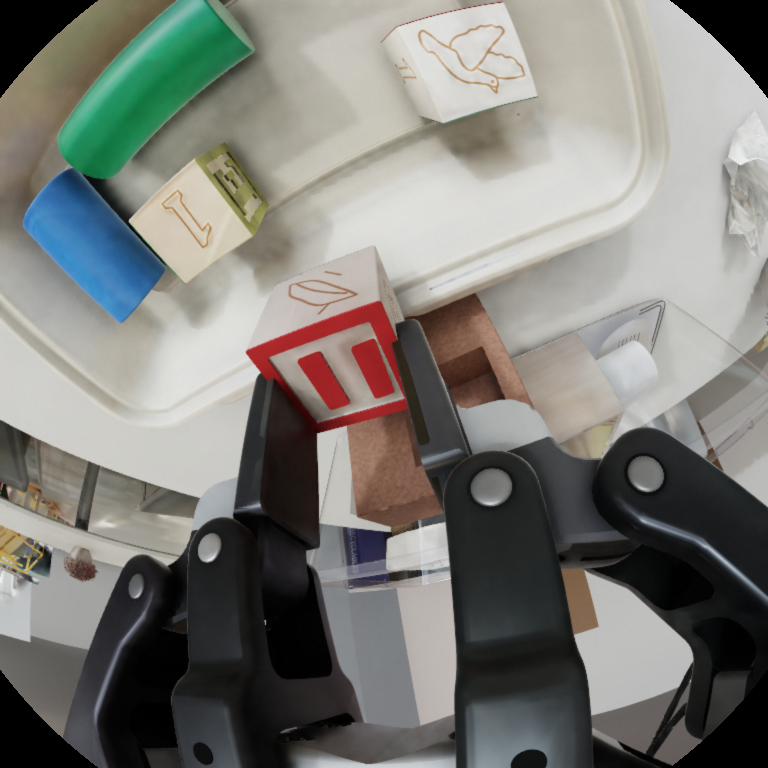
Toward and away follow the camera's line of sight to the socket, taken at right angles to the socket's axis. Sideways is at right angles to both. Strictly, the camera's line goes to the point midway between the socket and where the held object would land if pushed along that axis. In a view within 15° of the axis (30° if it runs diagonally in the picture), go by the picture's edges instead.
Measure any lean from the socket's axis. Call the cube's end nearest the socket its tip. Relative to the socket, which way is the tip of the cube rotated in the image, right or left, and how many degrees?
Left, 13 degrees
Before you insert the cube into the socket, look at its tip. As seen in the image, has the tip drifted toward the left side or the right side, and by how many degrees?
The left side, 13 degrees
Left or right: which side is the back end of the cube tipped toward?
Right
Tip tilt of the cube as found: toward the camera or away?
As found, the tip is tilted 6° toward the camera.
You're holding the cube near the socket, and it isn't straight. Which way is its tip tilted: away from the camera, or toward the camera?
toward
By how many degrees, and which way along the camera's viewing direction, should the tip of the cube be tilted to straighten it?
6° away from the camera
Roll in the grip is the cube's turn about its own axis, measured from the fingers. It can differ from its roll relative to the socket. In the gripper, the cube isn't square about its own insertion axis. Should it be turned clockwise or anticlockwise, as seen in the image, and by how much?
anticlockwise, 5°
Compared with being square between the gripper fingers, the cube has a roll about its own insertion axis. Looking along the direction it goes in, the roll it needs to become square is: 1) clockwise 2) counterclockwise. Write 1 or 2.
2
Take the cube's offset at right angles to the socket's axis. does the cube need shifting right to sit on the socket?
yes
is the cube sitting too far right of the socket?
no
